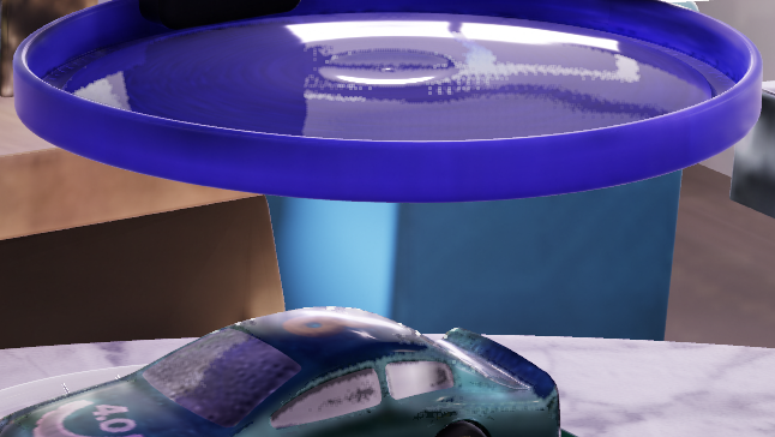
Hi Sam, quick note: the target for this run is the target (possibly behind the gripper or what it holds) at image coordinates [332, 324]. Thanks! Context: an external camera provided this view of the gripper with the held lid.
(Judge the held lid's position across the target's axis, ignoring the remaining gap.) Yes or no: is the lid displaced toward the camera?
No

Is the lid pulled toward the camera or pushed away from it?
pushed

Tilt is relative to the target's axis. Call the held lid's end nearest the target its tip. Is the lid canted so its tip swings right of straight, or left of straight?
Right

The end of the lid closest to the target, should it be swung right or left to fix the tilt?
It should be swung left.

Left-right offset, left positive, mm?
-4.6 mm
